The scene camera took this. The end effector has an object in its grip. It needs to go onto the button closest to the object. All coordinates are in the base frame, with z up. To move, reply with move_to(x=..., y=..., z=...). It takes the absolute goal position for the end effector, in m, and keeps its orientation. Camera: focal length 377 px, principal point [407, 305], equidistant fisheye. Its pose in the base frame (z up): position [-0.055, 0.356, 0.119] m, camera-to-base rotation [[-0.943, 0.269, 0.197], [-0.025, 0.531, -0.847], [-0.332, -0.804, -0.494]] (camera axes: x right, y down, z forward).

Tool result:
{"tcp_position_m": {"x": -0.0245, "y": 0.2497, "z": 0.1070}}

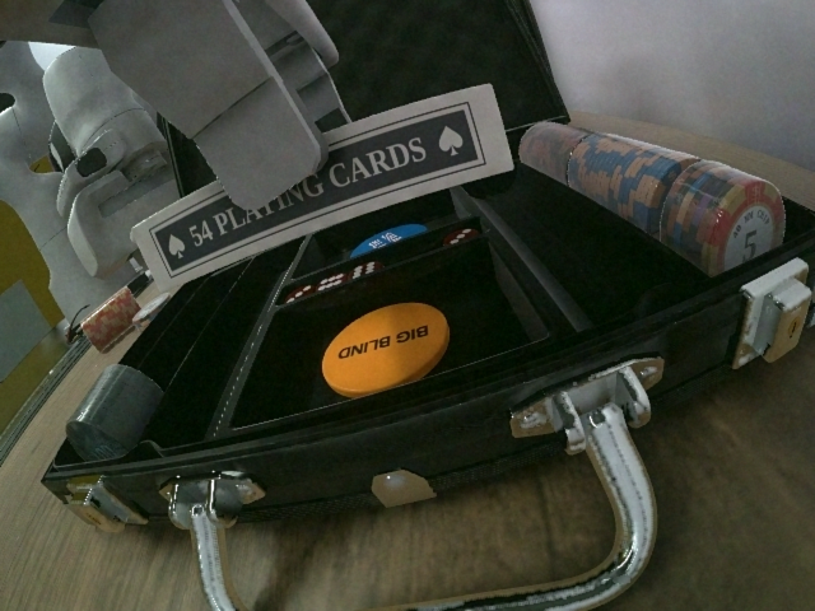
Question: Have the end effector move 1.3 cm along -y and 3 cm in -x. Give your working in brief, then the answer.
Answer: Now at {"x": -0.0245, "y": 0.2497, "z": 0.1070}
Move by {"x": -0.0300, "y": -0.0130, "z": 0.0000}
x: -0.0245 - 0.0300 = -0.0545
y: 0.2497 - 0.0130 = 0.2367
z: 0.1070 + 0.0000 = 0.1070
Answer: move_to(x=-0.0545, y=0.2367, z=0.1070)
